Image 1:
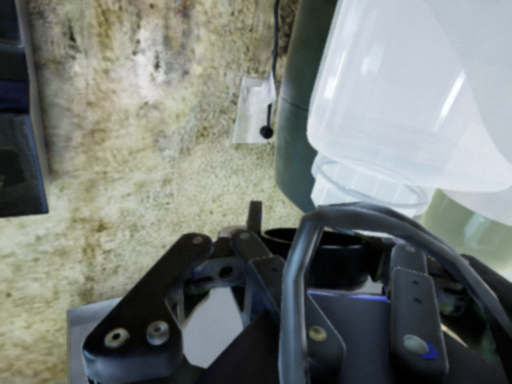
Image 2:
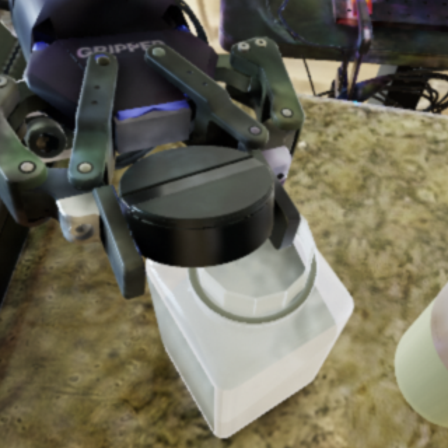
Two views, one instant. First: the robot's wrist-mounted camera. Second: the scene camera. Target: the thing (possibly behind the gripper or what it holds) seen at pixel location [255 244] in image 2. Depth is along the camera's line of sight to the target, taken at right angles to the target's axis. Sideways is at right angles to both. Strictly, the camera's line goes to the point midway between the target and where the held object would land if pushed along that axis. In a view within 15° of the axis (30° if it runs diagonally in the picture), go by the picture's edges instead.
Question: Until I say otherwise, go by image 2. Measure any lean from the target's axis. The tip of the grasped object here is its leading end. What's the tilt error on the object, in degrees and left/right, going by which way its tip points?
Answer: 4° right
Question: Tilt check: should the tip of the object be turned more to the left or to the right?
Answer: left
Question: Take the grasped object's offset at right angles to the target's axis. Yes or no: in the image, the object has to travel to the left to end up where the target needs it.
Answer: No
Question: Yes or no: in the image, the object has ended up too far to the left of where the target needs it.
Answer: Yes
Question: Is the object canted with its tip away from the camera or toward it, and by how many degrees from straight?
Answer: Tip toward the camera, 27°
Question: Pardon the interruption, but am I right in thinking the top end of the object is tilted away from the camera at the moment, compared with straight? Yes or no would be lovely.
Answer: Yes
